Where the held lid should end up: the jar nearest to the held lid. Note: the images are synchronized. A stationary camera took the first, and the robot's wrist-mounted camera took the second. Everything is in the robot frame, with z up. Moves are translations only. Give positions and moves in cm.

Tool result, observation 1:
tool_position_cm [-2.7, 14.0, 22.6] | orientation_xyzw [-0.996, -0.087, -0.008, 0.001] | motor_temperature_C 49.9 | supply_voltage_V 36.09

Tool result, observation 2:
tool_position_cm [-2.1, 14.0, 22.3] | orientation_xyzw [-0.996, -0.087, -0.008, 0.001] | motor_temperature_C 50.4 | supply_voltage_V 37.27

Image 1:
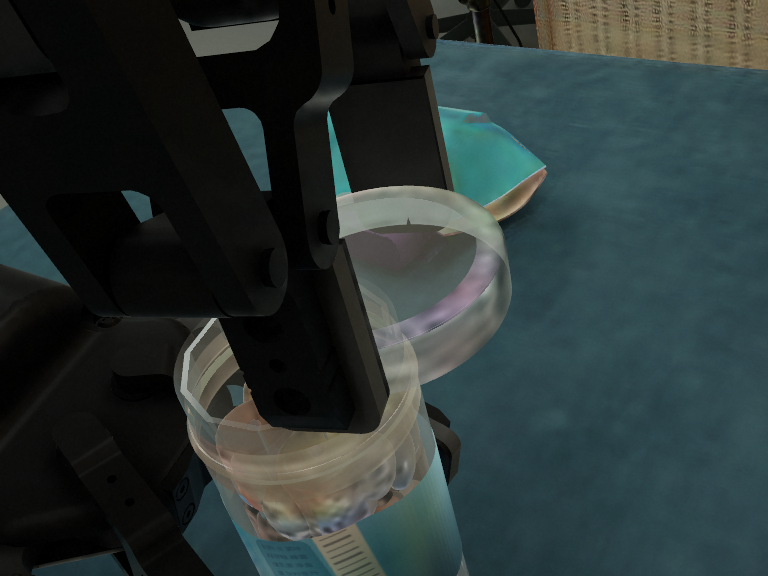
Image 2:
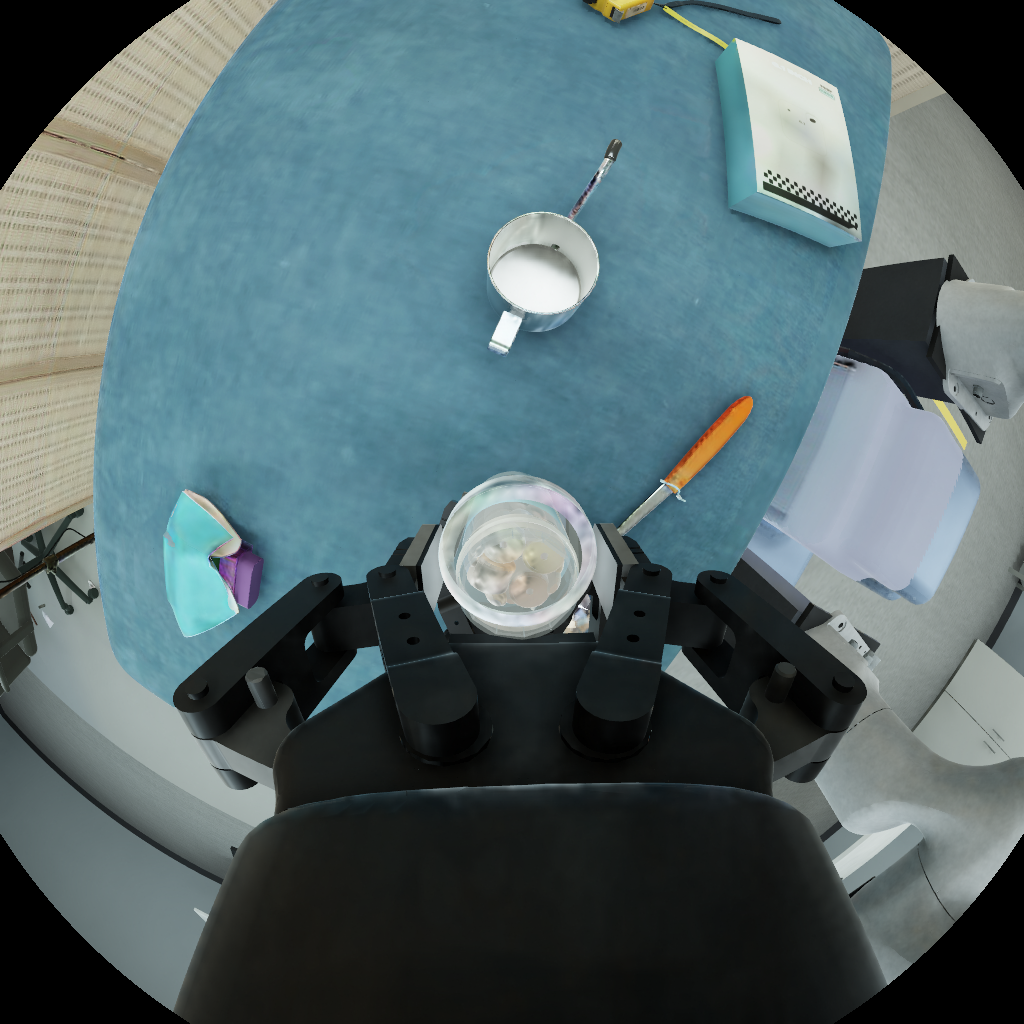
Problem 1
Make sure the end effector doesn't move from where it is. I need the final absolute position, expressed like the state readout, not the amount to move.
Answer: [-2.1, 14.0, 22.3]
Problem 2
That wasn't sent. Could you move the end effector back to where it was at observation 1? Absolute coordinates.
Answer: [-2.7, 14.0, 22.6]
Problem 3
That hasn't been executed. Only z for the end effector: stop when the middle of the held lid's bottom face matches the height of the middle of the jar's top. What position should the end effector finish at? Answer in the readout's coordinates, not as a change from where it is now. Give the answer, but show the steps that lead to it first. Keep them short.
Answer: Now at [-2.1, 14.0, 22.3]
Move by [0.0, 0.0, -1.2]
x: -2.1 + 0.0 = -2.1
y: 14.0 + 0.0 = 14.0
z: 22.3 - 1.2 = 21.1
=> [-2.1, 14.0, 21.1]
